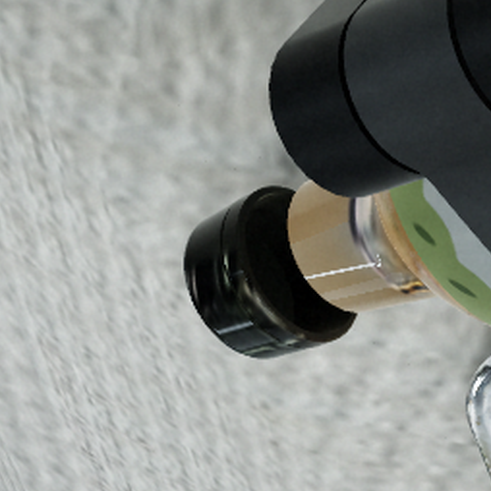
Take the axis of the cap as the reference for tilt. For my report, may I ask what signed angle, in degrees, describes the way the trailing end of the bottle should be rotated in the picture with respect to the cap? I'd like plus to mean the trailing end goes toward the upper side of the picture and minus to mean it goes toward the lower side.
+2°
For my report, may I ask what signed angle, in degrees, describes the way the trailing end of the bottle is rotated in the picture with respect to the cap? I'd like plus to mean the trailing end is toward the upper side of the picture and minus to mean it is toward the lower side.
-2°
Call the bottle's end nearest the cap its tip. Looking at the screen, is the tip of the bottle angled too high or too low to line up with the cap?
Too high
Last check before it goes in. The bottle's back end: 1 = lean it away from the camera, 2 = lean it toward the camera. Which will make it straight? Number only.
1
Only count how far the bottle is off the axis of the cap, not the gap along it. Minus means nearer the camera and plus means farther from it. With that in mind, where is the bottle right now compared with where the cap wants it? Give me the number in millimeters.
-1.9 mm
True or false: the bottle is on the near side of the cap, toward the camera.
True
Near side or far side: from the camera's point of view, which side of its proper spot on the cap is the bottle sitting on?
Near side
